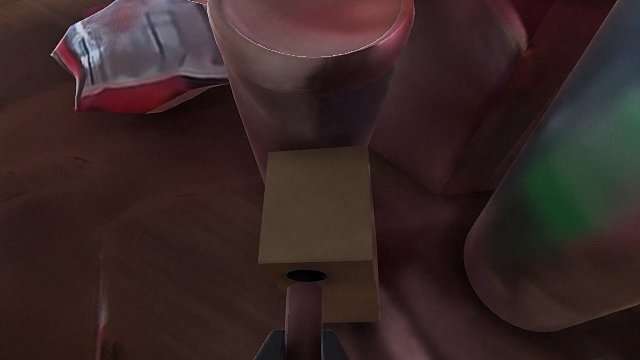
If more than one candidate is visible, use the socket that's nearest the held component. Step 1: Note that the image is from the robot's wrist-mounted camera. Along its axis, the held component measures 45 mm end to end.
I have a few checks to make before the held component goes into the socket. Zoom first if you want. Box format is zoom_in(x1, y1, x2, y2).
zoom_in(230, 240, 350, 360)
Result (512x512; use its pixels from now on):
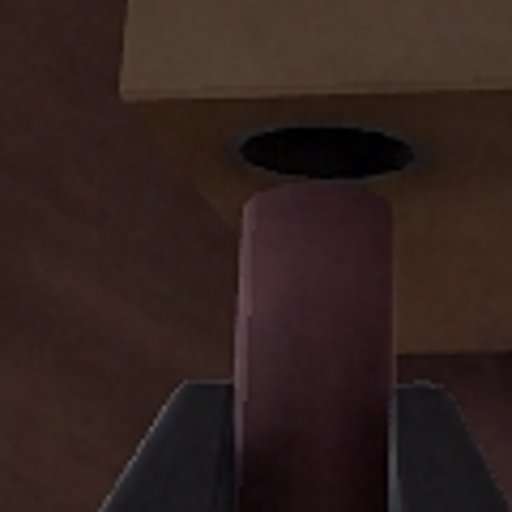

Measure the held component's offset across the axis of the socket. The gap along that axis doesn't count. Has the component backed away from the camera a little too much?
Yes

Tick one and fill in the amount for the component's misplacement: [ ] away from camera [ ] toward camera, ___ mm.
Away from camera, 1.6 mm

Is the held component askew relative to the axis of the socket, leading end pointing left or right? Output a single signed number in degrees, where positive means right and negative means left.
0

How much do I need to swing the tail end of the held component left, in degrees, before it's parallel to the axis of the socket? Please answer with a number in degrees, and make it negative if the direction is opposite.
0

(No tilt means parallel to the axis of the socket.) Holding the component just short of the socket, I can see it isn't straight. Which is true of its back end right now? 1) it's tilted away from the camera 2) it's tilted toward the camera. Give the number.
2

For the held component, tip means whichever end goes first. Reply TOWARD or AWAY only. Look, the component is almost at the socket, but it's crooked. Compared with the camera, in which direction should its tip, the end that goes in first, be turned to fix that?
TOWARD
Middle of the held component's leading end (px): (319, 211)
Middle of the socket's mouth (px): (327, 153)
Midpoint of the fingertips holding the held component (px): (312, 460)
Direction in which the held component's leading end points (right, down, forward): [0.01, -0.81, 0.58]
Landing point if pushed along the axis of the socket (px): (321, 160)
